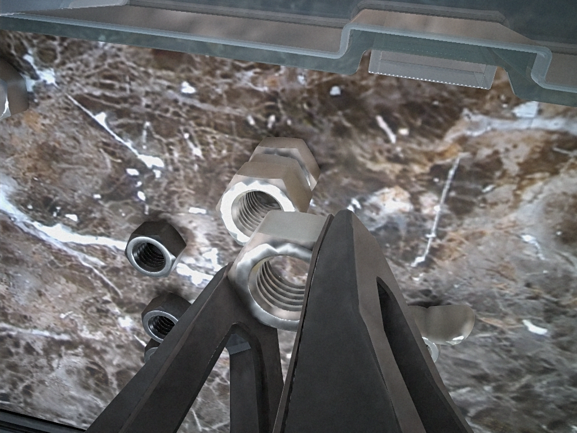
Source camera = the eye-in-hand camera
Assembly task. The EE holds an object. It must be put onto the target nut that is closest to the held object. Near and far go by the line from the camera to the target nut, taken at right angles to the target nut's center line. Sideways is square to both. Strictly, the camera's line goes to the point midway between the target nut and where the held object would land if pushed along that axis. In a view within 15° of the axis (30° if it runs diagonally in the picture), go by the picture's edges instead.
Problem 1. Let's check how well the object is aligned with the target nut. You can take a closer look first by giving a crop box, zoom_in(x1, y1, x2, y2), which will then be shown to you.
zoom_in(190, 70, 500, 380)
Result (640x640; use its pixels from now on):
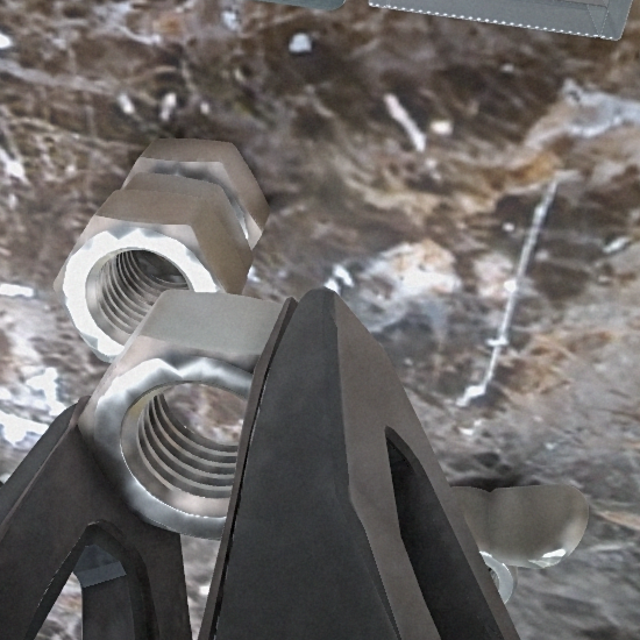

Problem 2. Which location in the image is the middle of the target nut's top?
(139, 300)

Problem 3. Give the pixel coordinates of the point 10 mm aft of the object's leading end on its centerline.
(205, 437)

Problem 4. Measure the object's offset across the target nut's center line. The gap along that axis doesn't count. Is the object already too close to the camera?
Yes

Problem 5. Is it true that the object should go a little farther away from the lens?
Yes

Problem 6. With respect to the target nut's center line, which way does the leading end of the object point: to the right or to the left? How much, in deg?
0 degrees

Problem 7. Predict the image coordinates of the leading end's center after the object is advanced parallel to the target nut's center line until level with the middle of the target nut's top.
(259, 288)

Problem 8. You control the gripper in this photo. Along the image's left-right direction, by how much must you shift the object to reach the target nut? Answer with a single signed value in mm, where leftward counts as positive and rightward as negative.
+14 mm

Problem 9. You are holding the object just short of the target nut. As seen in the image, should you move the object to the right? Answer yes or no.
No

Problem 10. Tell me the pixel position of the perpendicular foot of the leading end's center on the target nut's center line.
(84, 394)

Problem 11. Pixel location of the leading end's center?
(225, 384)

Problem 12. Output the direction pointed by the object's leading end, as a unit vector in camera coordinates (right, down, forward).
[0.22, -0.46, 0.86]
